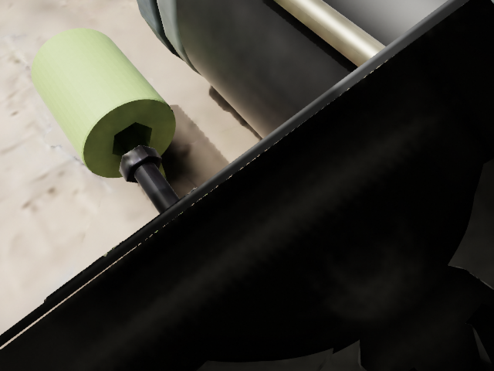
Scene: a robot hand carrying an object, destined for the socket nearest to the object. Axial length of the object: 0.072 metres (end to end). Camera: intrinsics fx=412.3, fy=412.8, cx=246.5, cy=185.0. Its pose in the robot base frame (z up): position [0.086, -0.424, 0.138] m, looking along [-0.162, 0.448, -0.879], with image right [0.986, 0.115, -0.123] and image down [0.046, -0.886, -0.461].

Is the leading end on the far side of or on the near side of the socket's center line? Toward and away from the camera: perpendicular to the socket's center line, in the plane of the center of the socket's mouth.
Far side
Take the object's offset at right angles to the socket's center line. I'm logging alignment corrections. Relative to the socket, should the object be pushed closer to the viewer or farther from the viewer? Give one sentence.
It should be pushed closer to the viewer.
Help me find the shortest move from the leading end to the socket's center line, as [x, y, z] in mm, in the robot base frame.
[1.6, 1.5, 3.7]
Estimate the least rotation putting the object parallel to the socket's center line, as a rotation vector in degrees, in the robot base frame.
[-3, -3, 1]
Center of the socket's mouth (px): (132, 140)
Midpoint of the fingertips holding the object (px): (246, 317)
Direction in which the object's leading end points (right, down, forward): [-0.58, -0.72, 0.38]
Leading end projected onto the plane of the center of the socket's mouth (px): (130, 151)
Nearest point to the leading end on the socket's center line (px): (138, 148)
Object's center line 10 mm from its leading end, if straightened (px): (152, 179)
